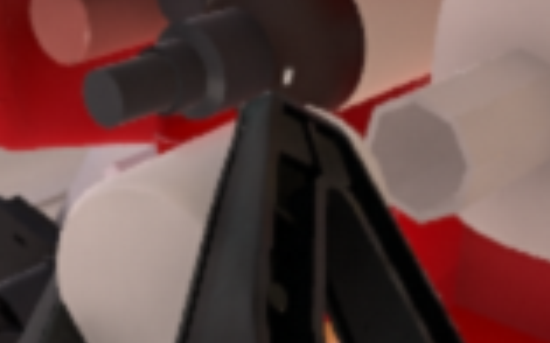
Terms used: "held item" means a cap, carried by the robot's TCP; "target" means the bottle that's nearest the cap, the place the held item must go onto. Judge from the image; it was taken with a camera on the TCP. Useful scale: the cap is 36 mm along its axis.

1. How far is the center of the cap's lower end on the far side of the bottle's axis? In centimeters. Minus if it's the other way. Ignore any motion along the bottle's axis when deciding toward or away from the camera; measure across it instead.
-0.2

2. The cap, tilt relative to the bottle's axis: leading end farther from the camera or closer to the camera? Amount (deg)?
farther, 12.8°
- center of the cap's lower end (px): (299, 199)
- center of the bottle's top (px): (416, 158)
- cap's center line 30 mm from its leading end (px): (175, 274)
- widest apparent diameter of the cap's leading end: 194 px
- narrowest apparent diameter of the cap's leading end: 164 px
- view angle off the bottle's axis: 38.5°
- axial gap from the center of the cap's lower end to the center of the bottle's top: 2.8 cm
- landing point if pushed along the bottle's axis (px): (417, 141)
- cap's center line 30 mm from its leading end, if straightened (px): (132, 280)
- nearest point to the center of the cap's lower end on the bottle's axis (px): (299, 217)
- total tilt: 13.2°
